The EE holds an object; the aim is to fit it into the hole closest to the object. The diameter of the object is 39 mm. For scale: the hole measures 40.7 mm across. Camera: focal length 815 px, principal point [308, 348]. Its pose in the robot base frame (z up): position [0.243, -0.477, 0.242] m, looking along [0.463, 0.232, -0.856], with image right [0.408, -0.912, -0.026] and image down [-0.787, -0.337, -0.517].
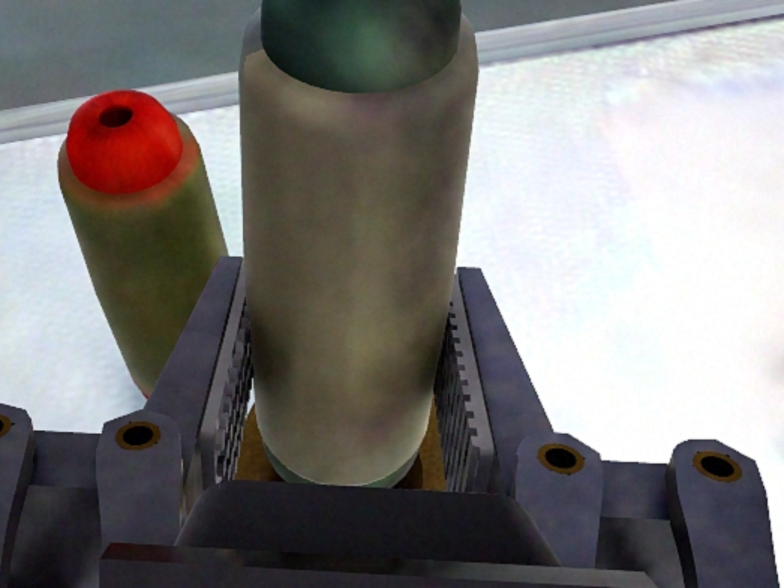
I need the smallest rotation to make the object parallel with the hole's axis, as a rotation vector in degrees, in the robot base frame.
[1, -6, 0]

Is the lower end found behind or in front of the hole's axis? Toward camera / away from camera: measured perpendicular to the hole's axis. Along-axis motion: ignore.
Behind

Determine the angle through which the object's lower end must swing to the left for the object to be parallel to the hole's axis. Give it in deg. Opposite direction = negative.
-1

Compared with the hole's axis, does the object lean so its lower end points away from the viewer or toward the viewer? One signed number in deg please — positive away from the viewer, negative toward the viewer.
-6

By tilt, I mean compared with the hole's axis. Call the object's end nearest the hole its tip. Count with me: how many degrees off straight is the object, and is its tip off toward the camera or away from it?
6 degrees, toward the camera.

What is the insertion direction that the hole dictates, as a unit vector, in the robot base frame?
[0.00, 0.00, -1.00]

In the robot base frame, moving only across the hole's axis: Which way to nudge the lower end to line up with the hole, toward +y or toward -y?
-y

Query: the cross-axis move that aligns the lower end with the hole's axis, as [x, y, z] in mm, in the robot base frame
[-3.8, -1.7, 0.0]

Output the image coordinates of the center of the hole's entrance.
[340, 472]

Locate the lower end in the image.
[341, 429]

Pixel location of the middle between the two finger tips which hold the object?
[346, 317]

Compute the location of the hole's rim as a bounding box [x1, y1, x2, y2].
[259, 399, 422, 552]

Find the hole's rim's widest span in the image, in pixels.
163 px

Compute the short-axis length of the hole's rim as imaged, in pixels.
152 px

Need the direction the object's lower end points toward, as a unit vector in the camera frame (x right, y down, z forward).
[0.01, 0.60, 0.80]

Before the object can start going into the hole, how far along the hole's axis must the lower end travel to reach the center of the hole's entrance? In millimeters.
15.9 mm

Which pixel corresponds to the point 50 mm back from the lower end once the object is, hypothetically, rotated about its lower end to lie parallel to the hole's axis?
[343, 311]

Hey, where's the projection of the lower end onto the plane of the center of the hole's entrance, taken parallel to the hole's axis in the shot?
[340, 456]
